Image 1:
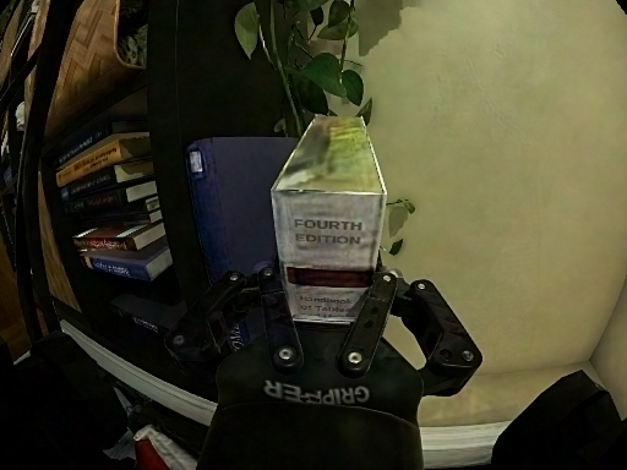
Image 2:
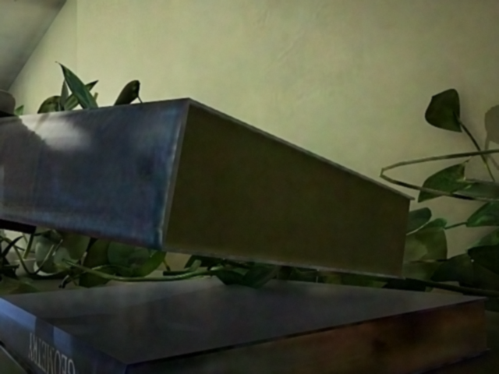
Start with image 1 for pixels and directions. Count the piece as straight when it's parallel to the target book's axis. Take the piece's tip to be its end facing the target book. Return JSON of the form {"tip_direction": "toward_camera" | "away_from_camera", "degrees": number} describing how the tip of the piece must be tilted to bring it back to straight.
{"tip_direction": "away_from_camera", "degrees": 11}
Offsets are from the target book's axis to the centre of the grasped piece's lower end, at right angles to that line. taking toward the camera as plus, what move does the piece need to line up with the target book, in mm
-27.5 mm
